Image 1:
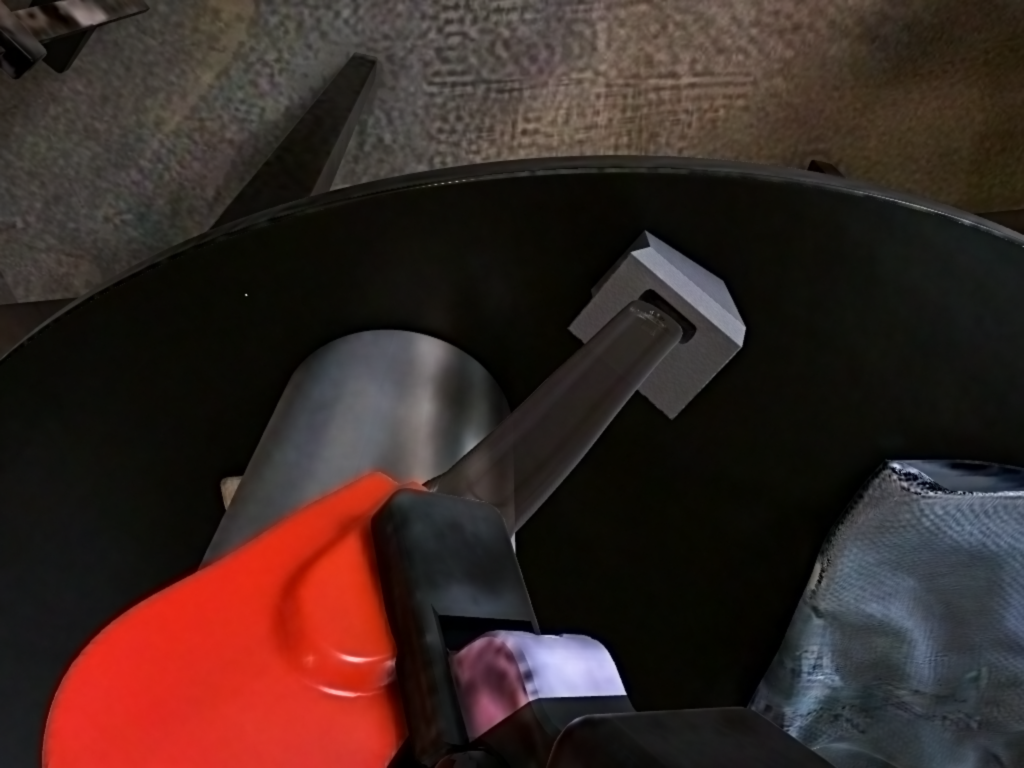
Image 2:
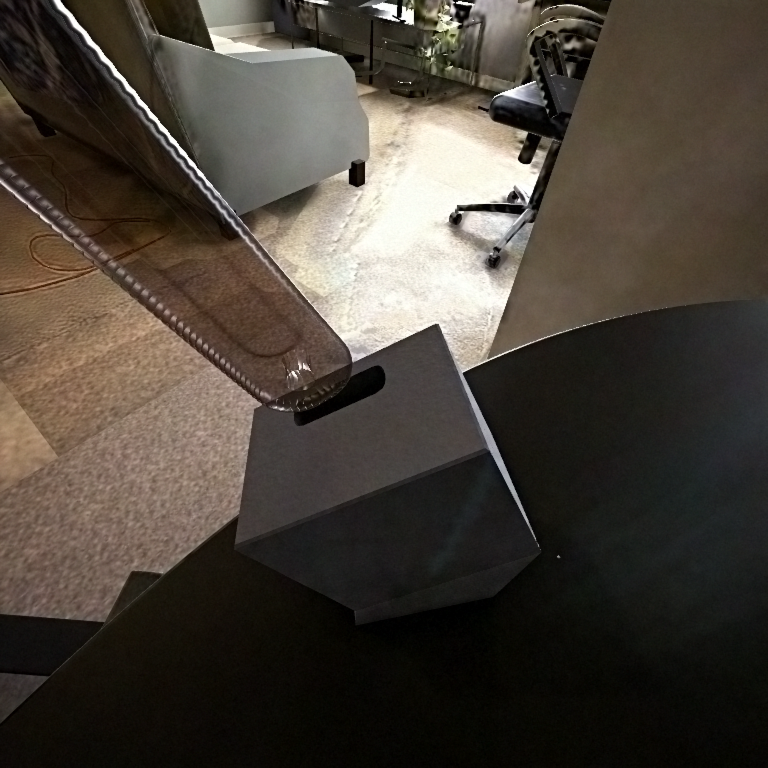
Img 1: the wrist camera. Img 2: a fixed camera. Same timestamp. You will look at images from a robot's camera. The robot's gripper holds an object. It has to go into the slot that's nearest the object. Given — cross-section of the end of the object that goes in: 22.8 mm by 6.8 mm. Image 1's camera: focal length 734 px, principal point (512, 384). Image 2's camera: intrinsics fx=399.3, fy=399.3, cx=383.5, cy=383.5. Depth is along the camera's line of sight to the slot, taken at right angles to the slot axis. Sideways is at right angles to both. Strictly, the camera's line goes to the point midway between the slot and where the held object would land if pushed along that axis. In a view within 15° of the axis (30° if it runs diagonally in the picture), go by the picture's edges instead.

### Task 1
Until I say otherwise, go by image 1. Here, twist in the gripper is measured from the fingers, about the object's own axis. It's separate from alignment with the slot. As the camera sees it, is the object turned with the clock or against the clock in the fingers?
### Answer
against

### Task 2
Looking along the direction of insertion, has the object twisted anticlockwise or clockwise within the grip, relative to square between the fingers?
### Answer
anticlockwise

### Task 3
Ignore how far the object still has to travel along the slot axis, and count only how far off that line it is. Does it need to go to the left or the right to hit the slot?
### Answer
right

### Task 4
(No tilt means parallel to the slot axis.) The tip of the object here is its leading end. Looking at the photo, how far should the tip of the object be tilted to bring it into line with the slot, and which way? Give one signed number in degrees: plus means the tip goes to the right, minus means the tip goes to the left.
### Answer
-4°

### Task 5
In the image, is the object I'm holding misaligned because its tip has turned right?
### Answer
Yes

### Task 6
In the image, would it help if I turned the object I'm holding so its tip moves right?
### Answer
No

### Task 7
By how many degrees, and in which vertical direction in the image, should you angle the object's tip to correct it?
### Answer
5° down

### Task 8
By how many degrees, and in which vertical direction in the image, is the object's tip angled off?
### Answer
5° up

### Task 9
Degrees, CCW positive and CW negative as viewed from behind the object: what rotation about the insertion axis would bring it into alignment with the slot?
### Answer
-7°

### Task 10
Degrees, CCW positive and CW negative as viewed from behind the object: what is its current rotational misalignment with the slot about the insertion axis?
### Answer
7°
